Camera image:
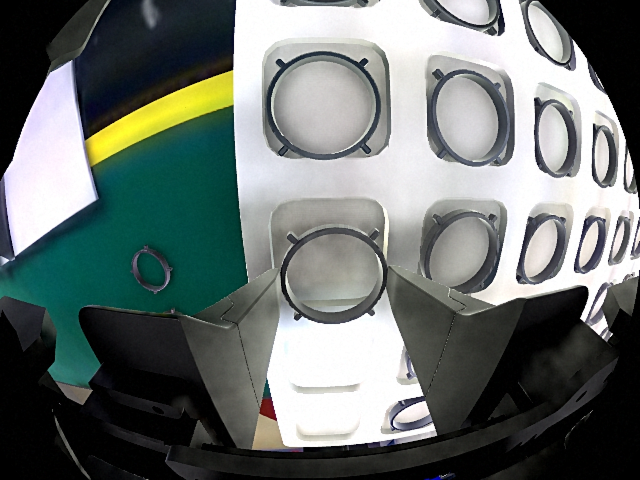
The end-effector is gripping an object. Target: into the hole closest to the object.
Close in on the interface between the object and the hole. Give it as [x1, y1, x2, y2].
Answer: [210, 160, 430, 380]
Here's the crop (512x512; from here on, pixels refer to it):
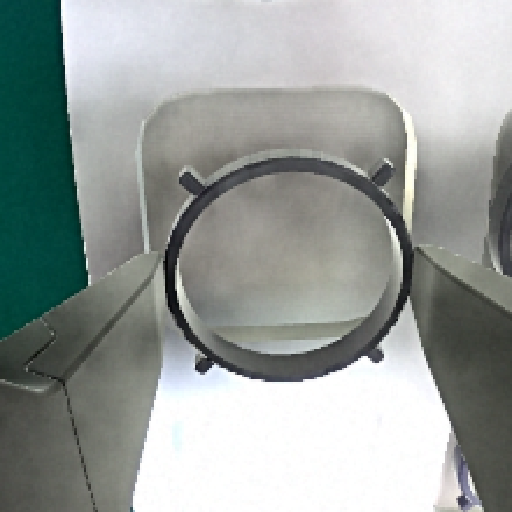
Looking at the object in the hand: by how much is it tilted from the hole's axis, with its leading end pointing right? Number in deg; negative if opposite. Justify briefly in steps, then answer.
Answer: Leading end at [287, 264]
10 mm back along its center line: [292, 288]
If it were straight, that would be at [292, 288]
The difference has a component of 0.4 px right
At about 5.65 px/mm, that's 0.4 / 5.65 = 0.1 mm
Its back end leans asin(0.1 / 10) = 1° that way, so its leading end points left
Answer: -1
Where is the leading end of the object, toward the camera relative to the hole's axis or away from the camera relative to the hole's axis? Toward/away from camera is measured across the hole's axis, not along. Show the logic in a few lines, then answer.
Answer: Leading end at [287, 264], hole at [278, 224]
Gap along the axis ≈ 1.9 mm
Pushed straight in, it lands at [286, 260]
Its miss has a component of 36.4 px away from the camera
Scale that way ≈ 4.73 px/mm
Offset = 36.4 / 4.73 = 7.7 mm
Answer: away
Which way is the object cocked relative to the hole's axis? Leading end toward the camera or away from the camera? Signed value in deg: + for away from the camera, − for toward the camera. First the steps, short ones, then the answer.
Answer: If it were straight, the object would be seen about 27° from end-on
It's seen about 26° from end-on
Its back end leans 27 - 26 = 1° toward the camera, so its leading end points away from the camera
Answer: 1
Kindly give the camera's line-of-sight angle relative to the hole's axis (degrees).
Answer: 23
